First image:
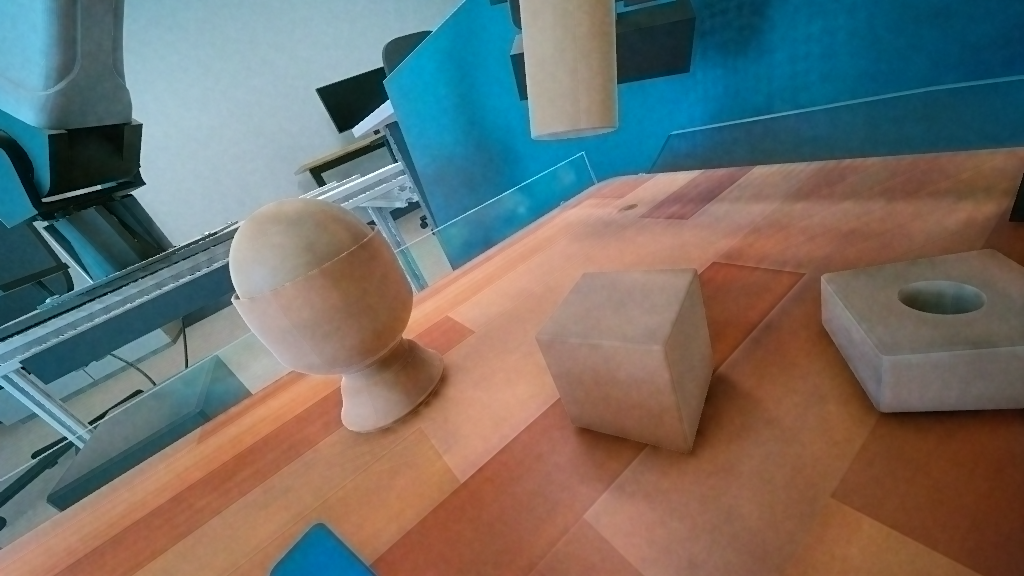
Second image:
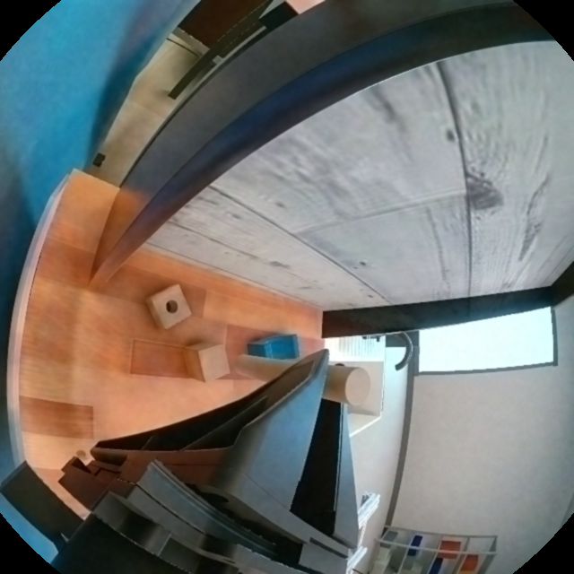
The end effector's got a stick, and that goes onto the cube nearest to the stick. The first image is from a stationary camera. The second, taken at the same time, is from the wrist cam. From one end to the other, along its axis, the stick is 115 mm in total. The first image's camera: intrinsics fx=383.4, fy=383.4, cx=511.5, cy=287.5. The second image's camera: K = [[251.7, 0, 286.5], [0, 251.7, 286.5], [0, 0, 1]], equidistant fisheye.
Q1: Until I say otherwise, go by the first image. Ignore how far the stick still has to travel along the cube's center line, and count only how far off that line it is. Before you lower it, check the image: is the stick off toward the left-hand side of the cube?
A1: No

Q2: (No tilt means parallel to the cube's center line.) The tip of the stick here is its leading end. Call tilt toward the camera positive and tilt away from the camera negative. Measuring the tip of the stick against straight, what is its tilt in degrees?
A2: +12°

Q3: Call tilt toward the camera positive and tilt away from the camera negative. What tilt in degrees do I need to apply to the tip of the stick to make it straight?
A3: -12°

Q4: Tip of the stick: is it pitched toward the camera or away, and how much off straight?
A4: Toward, 12°

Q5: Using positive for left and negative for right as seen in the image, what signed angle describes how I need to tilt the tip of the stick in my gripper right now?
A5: -14°

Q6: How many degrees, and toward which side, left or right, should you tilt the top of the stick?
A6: 14 degrees, left

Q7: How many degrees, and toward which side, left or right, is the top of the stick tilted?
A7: 14 degrees, right

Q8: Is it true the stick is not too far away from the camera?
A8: Yes

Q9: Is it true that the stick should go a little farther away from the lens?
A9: Yes

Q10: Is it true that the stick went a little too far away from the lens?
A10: No
